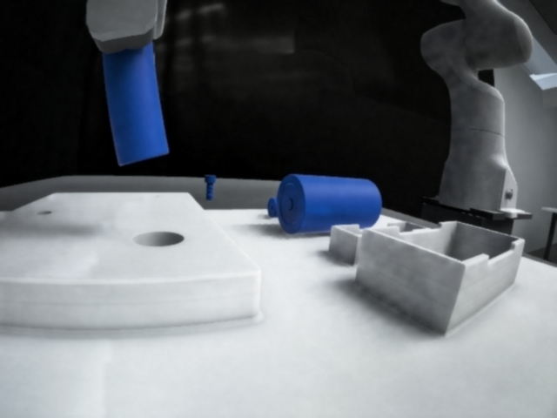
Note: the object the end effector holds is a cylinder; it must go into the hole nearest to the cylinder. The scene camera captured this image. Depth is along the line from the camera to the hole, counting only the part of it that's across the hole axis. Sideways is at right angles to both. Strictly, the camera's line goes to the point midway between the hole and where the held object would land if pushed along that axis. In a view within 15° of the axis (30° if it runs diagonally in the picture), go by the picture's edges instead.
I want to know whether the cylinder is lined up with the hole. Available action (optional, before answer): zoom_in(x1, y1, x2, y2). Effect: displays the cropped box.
zoom_in(0, 0, 300, 300)
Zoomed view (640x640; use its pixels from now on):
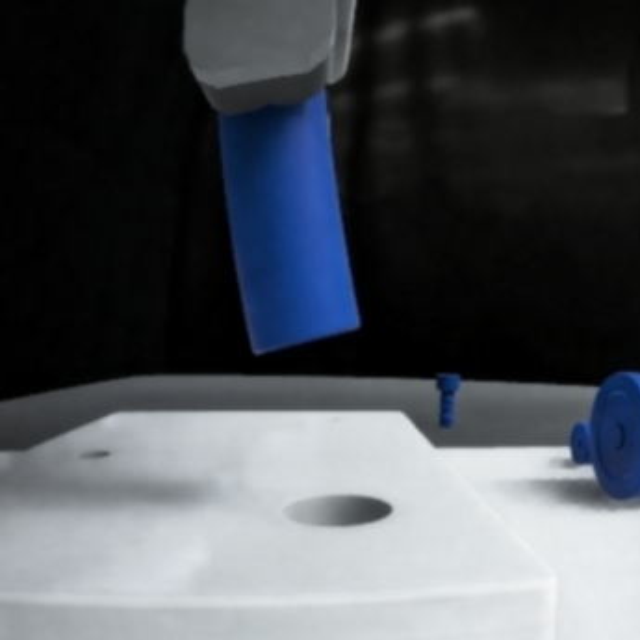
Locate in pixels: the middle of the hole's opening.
[337, 508]
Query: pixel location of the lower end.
[307, 341]
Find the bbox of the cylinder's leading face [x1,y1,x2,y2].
[253, 327, 360, 355]
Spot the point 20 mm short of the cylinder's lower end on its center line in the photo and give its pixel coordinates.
[283, 205]
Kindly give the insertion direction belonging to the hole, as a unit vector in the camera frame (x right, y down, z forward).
[-0.07, 0.98, 0.17]
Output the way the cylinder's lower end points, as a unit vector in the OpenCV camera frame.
[0.16, 0.95, 0.28]
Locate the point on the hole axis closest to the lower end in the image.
[337, 341]
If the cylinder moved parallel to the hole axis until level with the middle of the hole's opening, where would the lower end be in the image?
[307, 509]
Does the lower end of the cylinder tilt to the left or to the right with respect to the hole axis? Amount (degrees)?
15 deg right
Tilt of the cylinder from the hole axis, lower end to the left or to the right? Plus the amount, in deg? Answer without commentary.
15 deg right
